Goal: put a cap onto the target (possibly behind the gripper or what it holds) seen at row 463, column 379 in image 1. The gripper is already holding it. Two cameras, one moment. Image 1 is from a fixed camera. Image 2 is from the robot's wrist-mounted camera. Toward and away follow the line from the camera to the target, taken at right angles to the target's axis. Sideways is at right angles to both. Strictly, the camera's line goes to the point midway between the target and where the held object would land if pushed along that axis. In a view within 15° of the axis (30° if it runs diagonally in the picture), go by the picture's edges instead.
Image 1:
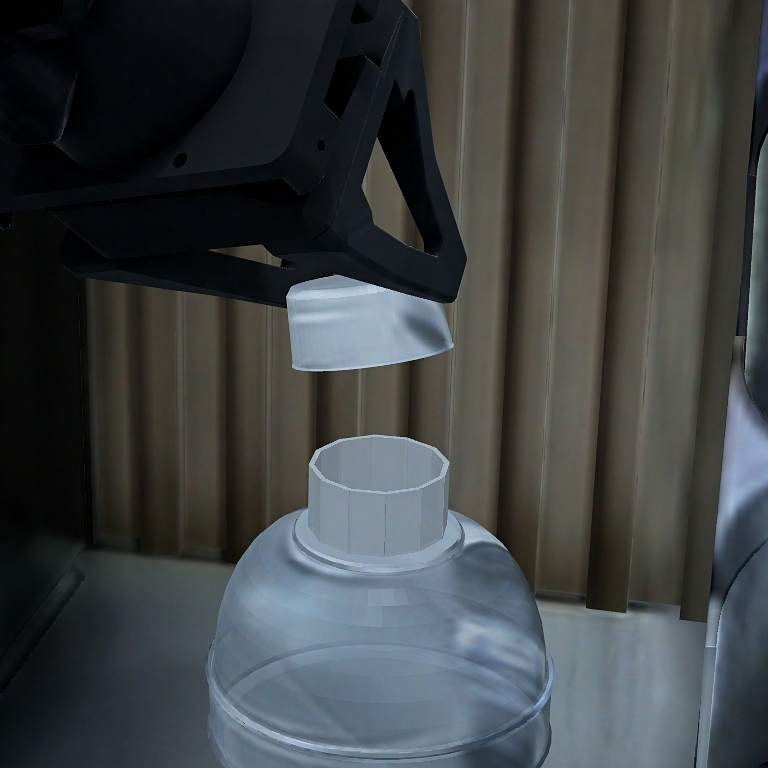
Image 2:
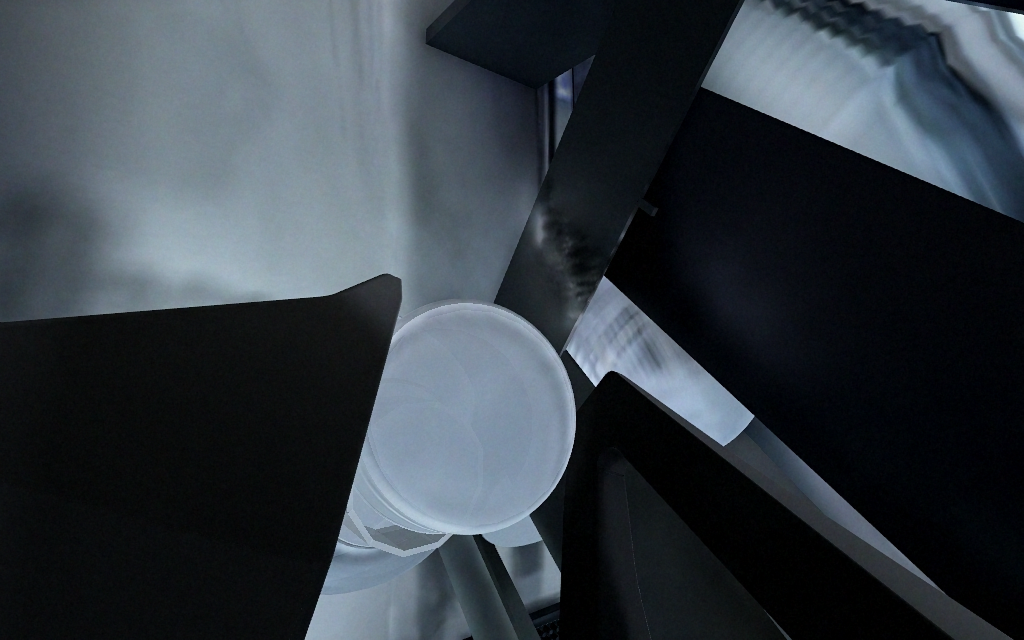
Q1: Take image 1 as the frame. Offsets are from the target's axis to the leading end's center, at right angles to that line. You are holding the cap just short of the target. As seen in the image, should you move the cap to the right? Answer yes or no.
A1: Yes

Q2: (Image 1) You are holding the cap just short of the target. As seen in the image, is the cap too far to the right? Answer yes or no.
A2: No

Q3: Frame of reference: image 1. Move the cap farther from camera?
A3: No

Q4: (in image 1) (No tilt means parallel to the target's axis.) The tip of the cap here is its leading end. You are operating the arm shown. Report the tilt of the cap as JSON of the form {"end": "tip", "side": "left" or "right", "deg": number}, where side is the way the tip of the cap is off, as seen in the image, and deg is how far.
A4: {"end": "tip", "side": "right", "deg": 9}

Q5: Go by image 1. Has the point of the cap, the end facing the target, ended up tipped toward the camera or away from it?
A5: Toward the camera

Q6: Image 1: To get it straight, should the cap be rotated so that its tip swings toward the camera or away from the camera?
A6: Away from the camera

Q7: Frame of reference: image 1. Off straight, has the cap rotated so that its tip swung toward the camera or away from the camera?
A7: Toward the camera
